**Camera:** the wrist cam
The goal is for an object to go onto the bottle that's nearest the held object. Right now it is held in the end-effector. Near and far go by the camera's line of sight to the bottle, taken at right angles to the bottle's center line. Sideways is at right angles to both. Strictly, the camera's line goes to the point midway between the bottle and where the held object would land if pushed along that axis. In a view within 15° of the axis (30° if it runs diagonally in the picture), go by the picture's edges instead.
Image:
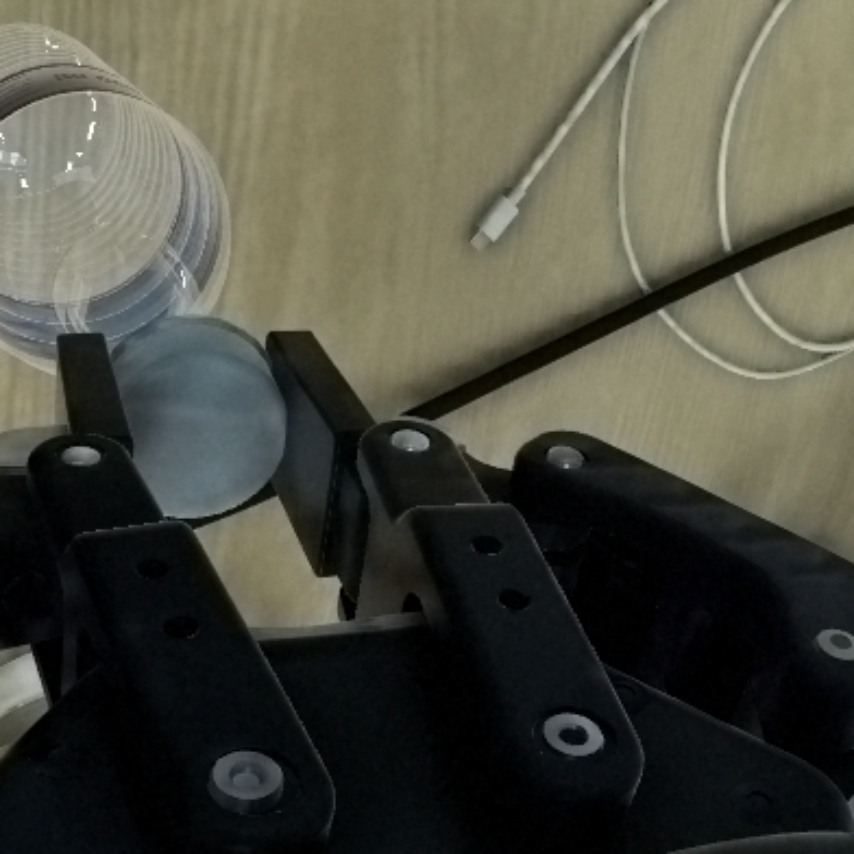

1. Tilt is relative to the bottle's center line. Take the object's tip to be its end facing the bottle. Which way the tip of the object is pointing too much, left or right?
It points too much to the right.
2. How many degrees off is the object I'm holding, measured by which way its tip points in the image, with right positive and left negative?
4°
